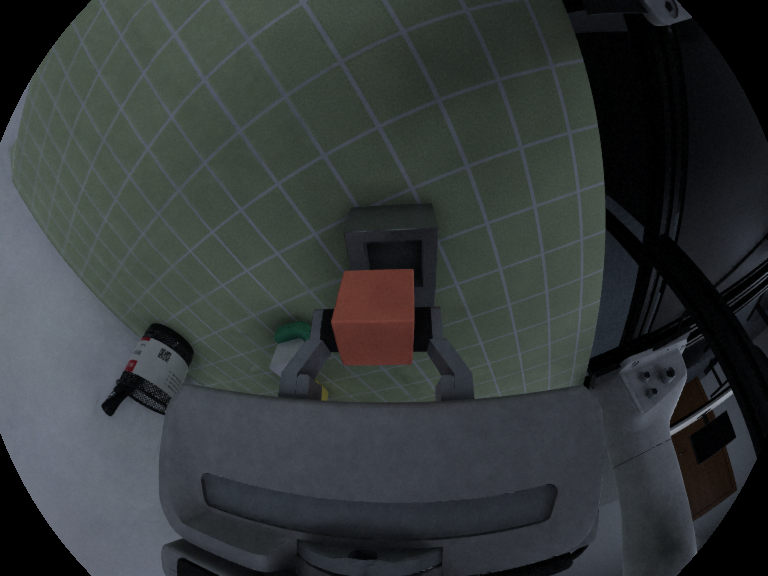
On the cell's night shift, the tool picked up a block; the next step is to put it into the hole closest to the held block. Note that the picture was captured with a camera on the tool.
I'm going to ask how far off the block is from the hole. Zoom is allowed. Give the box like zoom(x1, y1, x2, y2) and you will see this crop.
zoom(250, 180, 460, 390)
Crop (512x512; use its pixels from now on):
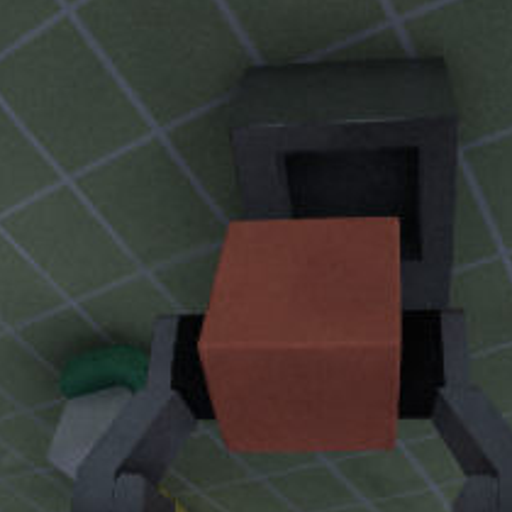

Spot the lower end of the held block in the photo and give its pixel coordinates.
[317, 279]

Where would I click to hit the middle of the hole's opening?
[352, 209]

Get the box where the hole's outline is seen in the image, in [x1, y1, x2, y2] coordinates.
[274, 145, 423, 265]

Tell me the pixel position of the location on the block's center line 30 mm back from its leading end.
[310, 391]

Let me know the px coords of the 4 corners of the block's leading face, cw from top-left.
[228, 217], [399, 215], [394, 332], [249, 332]

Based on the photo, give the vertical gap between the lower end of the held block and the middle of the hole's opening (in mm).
34.2 mm

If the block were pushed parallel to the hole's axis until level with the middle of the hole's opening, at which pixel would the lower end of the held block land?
[322, 186]

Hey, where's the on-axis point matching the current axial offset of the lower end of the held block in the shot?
[352, 302]

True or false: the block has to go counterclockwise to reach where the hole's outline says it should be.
True.

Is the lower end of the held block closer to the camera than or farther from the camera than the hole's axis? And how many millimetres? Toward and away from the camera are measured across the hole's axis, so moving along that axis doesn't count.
closer, 7.0 mm

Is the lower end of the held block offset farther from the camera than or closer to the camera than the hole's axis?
closer

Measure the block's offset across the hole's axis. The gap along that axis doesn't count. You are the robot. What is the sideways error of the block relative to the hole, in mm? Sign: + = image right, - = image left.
-7.9 mm

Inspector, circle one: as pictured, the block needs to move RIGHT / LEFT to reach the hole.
Right
